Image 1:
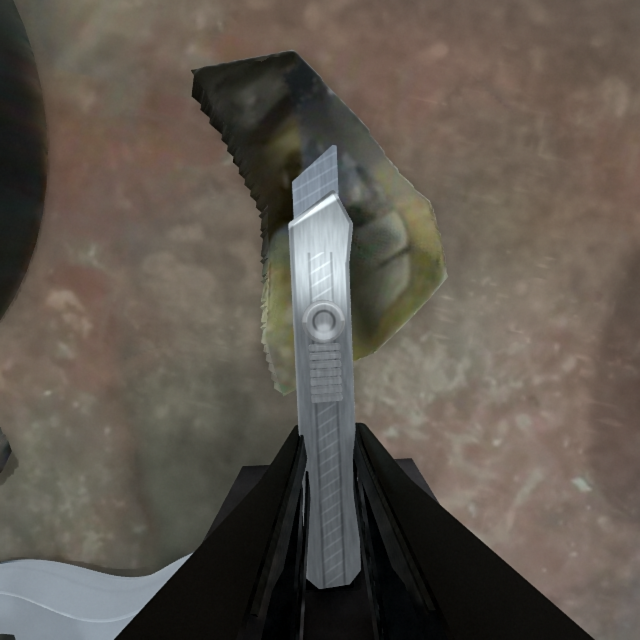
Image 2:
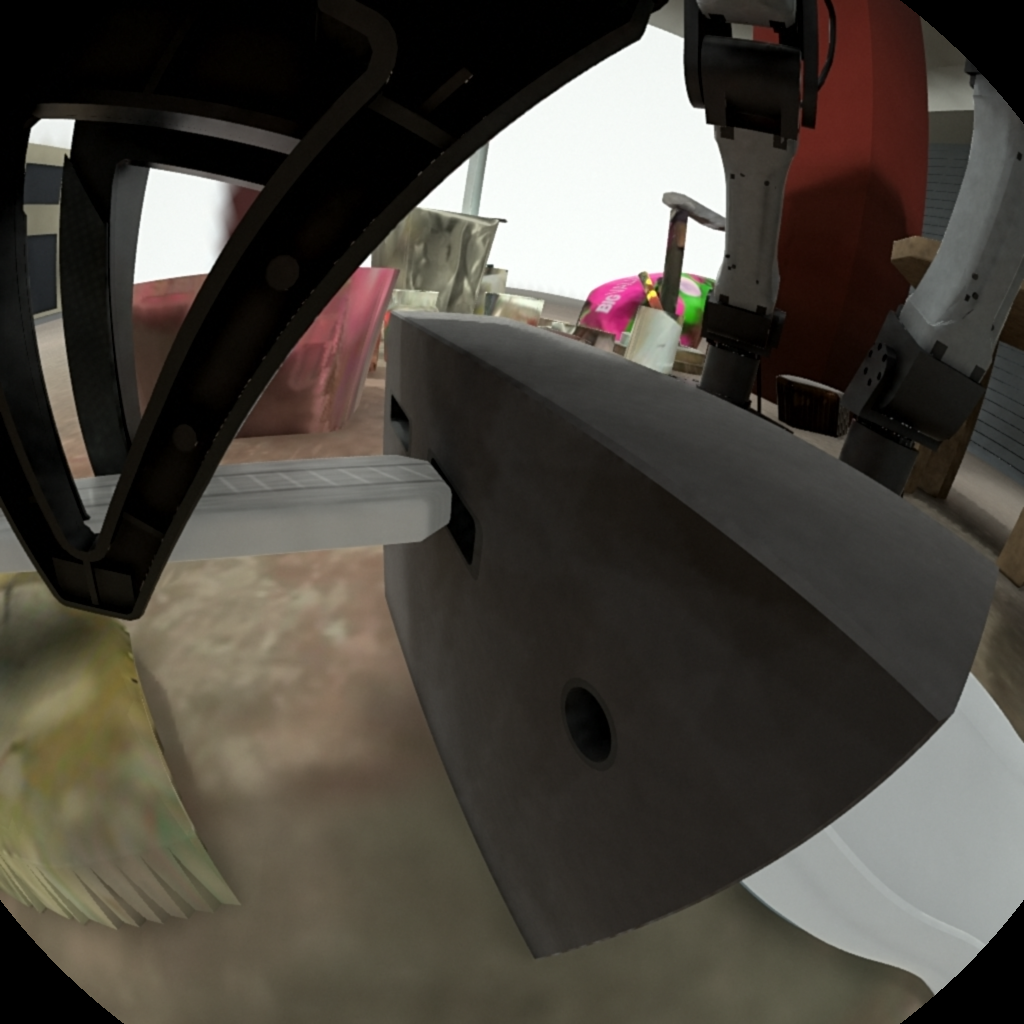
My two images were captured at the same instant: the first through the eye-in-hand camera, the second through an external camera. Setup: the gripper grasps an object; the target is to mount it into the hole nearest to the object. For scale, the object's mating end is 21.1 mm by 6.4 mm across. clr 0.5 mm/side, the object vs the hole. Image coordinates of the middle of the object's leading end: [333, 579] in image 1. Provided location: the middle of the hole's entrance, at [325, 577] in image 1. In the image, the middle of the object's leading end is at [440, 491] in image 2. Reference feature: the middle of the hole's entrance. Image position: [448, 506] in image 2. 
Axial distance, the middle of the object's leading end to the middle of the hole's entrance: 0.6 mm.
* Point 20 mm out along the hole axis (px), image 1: [323, 528]
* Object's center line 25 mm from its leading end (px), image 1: [331, 516]
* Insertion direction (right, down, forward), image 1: [0.06, 1.00, 0.03]
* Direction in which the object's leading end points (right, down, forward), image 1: [0.04, 1.00, 0.04]
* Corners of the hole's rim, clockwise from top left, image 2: [431, 454], [476, 523], [471, 570], [428, 493]
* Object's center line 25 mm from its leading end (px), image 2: [274, 501]
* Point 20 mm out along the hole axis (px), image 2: [313, 518]
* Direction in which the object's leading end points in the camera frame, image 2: [0.91, -0.07, 0.41]
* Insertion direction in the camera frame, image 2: [0.90, -0.09, 0.42]
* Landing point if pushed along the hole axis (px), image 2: [443, 491]
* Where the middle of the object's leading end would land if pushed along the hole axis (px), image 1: [333, 580]
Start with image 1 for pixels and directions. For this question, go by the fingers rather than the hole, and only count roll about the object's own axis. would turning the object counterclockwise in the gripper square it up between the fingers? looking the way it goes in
no
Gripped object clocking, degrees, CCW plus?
+5°
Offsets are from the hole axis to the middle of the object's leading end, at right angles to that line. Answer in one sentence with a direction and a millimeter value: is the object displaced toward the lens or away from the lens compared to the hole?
It is displaced 1.2 mm toward the lens.
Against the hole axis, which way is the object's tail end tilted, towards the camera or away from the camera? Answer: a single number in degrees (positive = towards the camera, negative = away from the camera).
1
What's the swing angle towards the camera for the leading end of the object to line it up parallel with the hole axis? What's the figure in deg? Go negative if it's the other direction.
1
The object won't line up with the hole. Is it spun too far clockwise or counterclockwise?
It's spun 6° too far counterclockwise.
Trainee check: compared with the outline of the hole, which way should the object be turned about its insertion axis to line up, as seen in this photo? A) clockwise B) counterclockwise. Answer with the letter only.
A
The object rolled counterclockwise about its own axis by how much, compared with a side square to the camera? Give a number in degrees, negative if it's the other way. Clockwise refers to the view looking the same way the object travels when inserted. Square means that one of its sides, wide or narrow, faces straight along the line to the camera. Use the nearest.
6
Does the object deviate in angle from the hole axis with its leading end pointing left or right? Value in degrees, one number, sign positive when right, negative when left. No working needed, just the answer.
-1
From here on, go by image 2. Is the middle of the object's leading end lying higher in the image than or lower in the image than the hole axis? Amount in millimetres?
2.3 mm higher
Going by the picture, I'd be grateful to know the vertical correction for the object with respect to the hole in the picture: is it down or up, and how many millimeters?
Down, 2.3 mm
